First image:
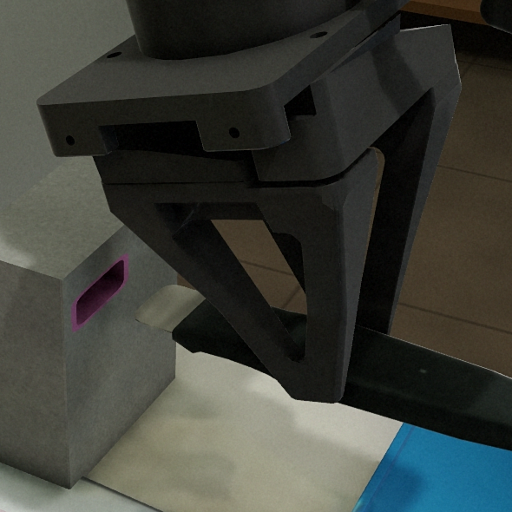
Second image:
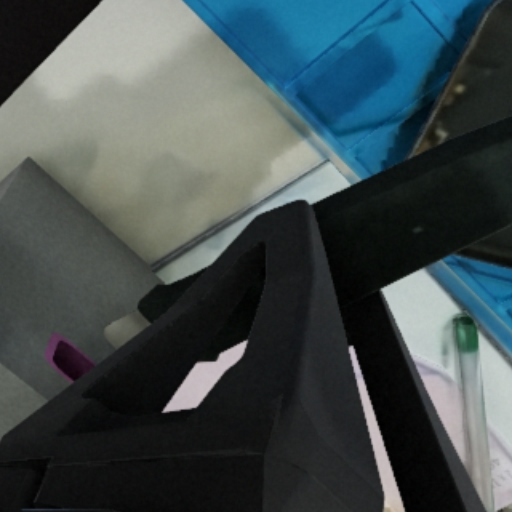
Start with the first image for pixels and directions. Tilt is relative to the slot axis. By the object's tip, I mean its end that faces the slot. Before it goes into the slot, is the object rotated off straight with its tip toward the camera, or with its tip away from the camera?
It's rotated with its tip away from the camera.
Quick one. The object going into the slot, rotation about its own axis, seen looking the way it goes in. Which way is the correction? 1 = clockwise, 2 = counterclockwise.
1
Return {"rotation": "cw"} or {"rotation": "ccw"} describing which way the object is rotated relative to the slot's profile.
{"rotation": "ccw"}
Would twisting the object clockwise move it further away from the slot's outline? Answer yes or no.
No
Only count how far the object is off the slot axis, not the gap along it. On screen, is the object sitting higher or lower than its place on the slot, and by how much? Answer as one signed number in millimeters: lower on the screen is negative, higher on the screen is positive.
+2.0 mm
